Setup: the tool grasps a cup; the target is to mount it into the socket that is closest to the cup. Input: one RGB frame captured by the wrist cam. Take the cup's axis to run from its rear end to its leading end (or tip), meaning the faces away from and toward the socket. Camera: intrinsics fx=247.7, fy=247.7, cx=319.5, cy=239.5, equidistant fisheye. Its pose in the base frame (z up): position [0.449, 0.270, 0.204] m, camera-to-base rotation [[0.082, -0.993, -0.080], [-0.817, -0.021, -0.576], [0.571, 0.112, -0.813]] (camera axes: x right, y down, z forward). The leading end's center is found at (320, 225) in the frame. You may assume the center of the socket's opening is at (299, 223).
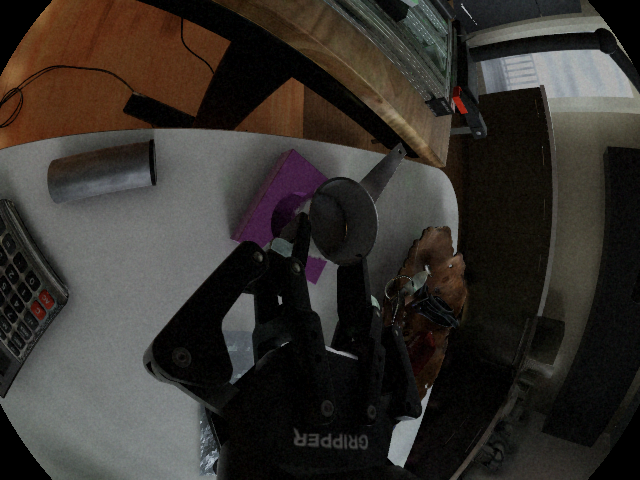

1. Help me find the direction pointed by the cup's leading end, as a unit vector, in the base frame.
[-0.15, -0.04, -0.99]

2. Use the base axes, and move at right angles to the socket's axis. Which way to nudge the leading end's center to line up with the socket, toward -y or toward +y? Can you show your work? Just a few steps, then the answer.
Move toward the bottom of the picture ≈ 0.0 mm, along [-1.00, 0.04, 0.00]
Move further from the camera ≈ 4.6 mm, along [-0.04, -1.00, 0.00]
y: 0.0 × 0.04 + 4.6 × -1.0 = -4.6 mm
Answer: -y

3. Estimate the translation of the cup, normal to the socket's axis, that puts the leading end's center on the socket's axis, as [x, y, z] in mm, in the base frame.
[-0.1, -4.6, 0.0]

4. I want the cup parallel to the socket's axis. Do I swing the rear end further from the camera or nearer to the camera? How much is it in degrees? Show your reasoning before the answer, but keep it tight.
Leading end at (320, 225)
30 mm back along its center line: (346, 220)
If it were straight, that would be at (347, 228)
The difference has a component of 1.5 px nearer to the camera
At about 1.22 px/mm, that's 1.5 / 1.22 = 1.2 mm
Its rear end leans asin(1.2 / 30) = 2° that way, so its leading end points further from the camera
Answer: 2° further

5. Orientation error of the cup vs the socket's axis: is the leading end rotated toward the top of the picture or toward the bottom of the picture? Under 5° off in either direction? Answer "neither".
Down

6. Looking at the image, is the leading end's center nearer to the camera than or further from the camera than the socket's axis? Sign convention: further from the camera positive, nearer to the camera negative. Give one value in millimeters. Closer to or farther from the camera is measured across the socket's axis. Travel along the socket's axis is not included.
-4.6

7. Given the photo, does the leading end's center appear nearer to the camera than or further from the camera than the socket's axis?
Nearer

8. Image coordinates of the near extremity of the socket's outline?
(271, 220)

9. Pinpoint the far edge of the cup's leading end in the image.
(346, 228)

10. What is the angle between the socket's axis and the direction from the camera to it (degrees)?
30

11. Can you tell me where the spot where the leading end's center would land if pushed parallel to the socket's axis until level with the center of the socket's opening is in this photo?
(294, 222)

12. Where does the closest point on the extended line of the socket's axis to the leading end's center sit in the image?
(325, 225)

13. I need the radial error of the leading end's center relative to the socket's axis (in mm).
4.6
